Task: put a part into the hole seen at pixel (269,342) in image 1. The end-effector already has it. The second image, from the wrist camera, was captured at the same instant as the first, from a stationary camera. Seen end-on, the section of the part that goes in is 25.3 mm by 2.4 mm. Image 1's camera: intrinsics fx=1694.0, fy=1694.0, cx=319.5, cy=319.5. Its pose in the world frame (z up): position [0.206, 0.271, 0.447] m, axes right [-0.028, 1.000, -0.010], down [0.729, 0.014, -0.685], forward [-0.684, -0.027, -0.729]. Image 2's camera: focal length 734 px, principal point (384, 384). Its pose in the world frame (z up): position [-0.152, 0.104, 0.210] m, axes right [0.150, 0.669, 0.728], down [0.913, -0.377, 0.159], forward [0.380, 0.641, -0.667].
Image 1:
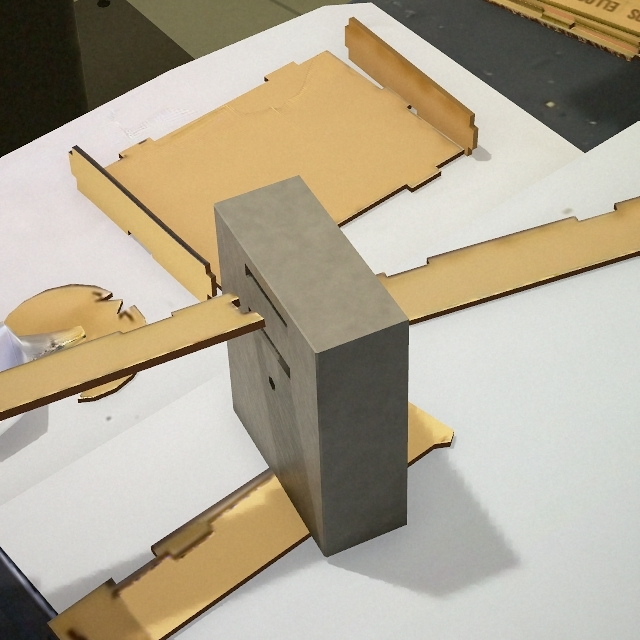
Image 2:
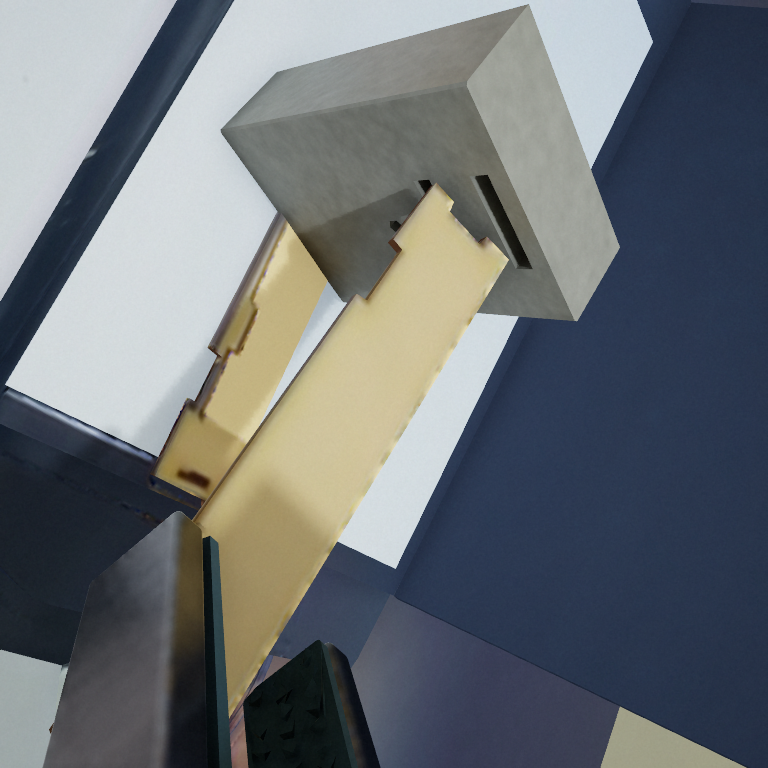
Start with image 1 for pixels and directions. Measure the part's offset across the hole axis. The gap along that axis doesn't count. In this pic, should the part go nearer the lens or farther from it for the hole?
Farther
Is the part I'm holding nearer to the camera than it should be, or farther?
It's nearer than it should be.
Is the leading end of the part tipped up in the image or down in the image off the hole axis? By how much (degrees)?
1° down
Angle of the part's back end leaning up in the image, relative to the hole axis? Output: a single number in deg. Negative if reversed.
+1
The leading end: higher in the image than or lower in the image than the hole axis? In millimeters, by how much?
10.8 mm higher
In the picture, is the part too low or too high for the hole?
It's too high in the picture.
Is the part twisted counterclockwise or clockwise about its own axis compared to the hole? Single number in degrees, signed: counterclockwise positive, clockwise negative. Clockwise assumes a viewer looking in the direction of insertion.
+22
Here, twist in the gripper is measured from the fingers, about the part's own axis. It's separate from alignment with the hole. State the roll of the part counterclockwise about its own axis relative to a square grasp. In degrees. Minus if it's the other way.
+9
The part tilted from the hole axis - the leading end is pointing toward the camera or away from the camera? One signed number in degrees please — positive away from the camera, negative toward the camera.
+1
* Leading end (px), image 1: (249, 308)
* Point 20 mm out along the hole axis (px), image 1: (203, 366)
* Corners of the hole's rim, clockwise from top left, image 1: (248, 305), (289, 368), (290, 380), (249, 318)
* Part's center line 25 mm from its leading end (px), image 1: (166, 337)
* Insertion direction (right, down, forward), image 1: [0.90, -0.33, 0.29]
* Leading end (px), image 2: (470, 223)
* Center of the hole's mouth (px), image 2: (446, 226)
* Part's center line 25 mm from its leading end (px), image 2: (417, 301)
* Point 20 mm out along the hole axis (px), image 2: (404, 283)
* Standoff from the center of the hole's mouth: 3.7 mm
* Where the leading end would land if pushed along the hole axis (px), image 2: (478, 212)
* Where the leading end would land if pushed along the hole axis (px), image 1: (261, 304)
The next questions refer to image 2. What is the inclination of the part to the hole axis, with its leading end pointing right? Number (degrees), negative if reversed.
-1
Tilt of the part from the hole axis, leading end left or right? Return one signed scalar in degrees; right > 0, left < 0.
-1
